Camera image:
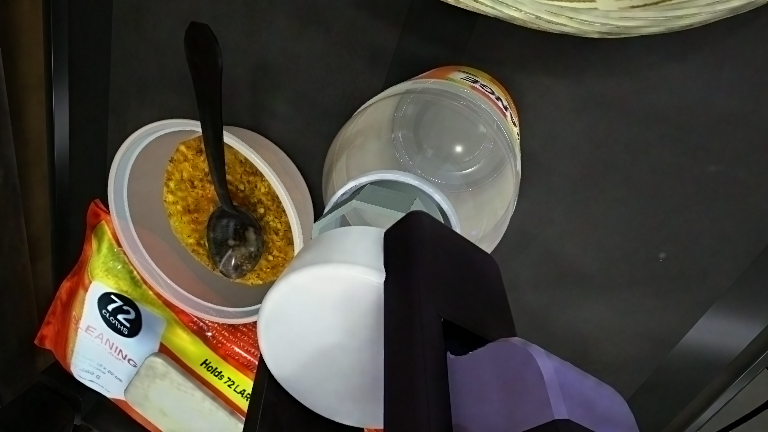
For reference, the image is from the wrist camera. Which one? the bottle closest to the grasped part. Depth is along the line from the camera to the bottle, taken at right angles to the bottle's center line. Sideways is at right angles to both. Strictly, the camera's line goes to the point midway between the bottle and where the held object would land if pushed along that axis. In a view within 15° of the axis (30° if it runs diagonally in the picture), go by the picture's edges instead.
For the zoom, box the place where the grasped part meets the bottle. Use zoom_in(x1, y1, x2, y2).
zoom_in(250, 142, 540, 432)
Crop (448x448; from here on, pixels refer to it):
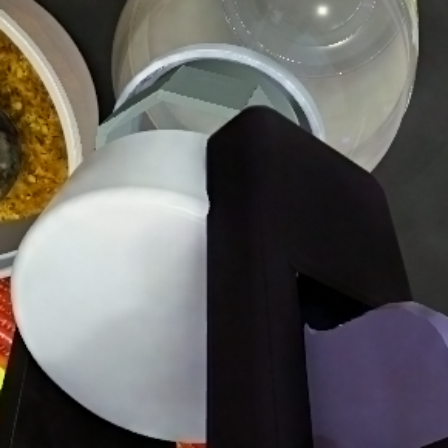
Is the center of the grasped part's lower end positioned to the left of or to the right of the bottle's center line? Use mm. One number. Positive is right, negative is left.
4.3
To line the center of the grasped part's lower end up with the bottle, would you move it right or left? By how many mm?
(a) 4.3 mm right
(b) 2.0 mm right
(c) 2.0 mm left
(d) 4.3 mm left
d
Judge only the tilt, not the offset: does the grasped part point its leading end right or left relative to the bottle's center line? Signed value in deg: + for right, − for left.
-3.0
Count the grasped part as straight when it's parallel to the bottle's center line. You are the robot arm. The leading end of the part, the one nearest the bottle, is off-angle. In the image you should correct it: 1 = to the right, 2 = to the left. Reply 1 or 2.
1
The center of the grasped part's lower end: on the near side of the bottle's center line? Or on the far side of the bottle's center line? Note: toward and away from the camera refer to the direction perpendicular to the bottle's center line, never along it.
far side
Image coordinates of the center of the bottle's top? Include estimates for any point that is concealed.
(183, 190)
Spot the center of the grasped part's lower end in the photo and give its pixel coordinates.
(186, 253)
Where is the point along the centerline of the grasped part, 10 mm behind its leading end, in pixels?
(163, 306)
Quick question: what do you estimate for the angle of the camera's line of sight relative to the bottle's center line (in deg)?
34.3 deg
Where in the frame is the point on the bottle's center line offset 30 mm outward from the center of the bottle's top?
(88, 341)
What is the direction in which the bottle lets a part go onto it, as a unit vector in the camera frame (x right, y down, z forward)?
[0.27, -0.38, 0.88]
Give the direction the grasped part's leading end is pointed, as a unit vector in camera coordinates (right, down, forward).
[0.23, -0.41, 0.88]
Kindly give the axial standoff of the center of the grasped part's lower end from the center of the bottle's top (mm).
9.3 mm
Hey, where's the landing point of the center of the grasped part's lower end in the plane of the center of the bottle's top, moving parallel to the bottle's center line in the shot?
(207, 214)
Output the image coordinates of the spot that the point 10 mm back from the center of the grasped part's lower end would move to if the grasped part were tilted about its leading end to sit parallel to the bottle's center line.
(159, 304)
